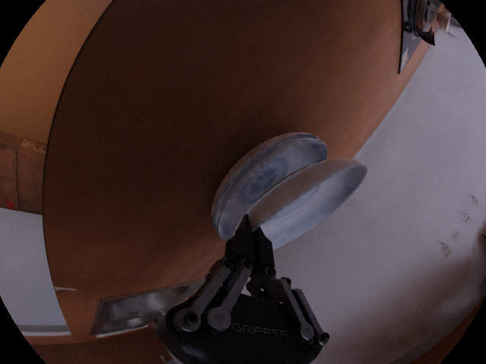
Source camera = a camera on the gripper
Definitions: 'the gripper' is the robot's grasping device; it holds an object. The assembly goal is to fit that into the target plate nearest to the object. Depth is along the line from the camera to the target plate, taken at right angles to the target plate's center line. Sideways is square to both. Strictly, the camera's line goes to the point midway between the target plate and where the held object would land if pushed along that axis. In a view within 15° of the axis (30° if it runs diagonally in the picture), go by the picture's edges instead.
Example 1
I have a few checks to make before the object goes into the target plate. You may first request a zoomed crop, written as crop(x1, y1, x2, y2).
crop(170, 50, 410, 290)
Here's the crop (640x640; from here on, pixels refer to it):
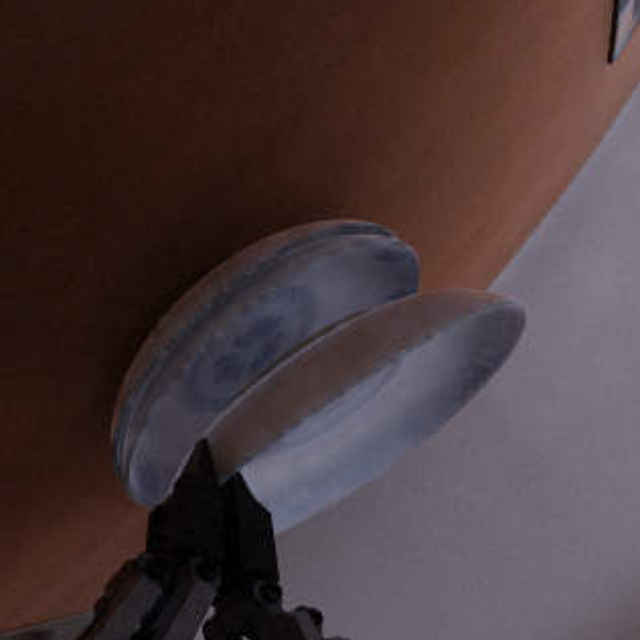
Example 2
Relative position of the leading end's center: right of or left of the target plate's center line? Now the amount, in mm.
11.4 mm right
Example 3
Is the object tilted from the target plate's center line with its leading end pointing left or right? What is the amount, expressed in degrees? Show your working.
Leading end at (317, 391)
30 mm back along its center line: (349, 440)
If it were straight, that would be at (356, 435)
The difference has a component of 8.5 px left
At about 2.1 px/mm, that's 8.5 / 2.1 = 4.0 mm
Its back end leans asin(4.0 / 30) = 8° that way, so its leading end points right
Final answer: 8° right
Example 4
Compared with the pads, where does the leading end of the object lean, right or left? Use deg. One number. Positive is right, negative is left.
-37
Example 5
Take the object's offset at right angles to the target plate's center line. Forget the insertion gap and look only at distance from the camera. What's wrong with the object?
Too close to the camera.
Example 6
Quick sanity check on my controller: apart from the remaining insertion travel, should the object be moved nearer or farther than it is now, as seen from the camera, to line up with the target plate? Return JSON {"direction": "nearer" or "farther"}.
{"direction": "farther"}
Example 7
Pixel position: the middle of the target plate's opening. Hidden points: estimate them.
(290, 395)
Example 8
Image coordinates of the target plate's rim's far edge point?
(322, 427)
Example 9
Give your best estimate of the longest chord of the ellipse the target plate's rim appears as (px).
366
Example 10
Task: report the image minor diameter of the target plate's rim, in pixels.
135
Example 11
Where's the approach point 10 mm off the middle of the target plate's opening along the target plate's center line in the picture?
(302, 408)
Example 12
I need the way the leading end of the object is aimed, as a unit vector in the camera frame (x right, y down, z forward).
[-0.43, -0.75, 0.51]
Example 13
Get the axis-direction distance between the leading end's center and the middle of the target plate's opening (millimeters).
14.7
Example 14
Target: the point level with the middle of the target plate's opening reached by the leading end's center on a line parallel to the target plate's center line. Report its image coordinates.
(298, 371)
